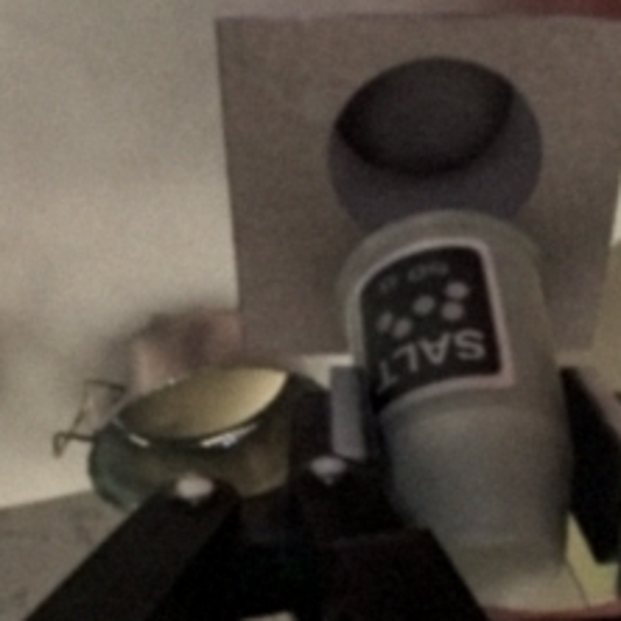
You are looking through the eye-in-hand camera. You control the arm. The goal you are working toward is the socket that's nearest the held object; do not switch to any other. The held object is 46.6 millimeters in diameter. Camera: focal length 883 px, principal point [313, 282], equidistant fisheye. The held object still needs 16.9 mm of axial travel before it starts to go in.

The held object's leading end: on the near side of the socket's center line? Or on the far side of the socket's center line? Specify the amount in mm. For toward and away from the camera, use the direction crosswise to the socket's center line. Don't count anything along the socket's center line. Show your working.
Leading end at [441, 290], socket at [436, 159]
Gap along the axis ≈ 16.9 mm
Pushed straight in, it lands at [434, 248]
Its miss has a component of 87.4 px to the far side
Scale that way ≈ 3.85 px/mm
Offset = 87.4 / 3.85 = 22.7 mm
So: far side, 22.7 mm
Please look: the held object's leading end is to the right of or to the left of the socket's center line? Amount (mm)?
left, 4.2 mm
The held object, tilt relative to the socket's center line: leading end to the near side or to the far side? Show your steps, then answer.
If it were straight, the held object would be seen about 36° from end-on
It's seen about 43° from end-on
Its tail end leans 43 - 36 = 7° to the far side, so its leading end points to the near side
So: near side
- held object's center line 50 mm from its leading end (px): [471, 481]
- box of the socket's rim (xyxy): [327, 57, 542, 251]
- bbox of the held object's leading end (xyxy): [335, 205, 546, 362]
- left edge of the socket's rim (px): [330, 180]
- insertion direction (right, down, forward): [0.02, -0.57, 0.82]
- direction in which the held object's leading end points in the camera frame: [-0.01, -0.67, 0.74]
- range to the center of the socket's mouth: 19.4 cm
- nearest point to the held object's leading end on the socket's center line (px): [444, 196]
